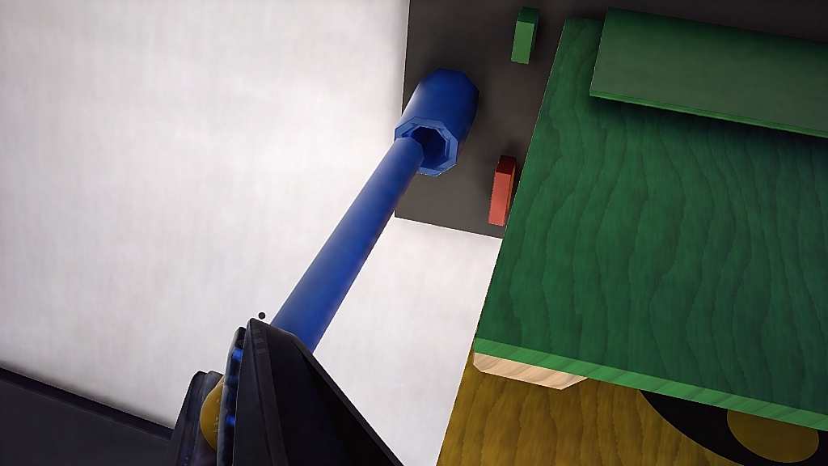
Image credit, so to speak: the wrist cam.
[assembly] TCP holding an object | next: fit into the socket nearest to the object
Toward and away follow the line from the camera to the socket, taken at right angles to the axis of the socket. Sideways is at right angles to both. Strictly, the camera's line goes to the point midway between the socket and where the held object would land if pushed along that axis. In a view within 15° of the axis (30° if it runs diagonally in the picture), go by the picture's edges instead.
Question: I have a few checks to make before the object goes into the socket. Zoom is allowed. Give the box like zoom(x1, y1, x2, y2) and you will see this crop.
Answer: zoom(340, 80, 500, 240)
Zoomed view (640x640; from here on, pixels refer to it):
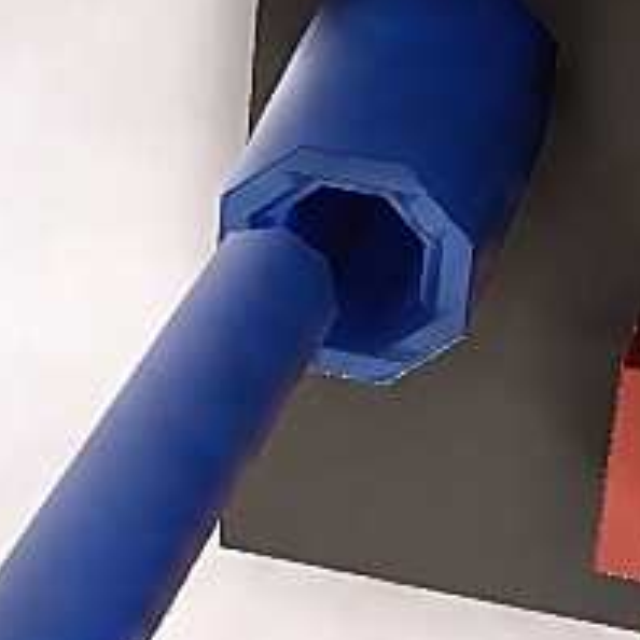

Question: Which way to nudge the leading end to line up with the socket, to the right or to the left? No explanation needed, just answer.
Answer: Right

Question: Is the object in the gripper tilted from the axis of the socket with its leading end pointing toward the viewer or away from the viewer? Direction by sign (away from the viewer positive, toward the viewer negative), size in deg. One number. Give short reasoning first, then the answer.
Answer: If it were straight, the object would be seen about 34° from end-on
It's seen about 23° from end-on
Its tail end leans 34 - 23 = 11° toward the viewer, so its leading end points away from the viewer
So: 11
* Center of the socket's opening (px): [343, 267]
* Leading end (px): [277, 279]
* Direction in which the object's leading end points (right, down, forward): [0.20, -0.41, 0.89]
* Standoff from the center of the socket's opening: 7.8 mm
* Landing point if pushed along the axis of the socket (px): [305, 221]
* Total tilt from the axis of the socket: 11°
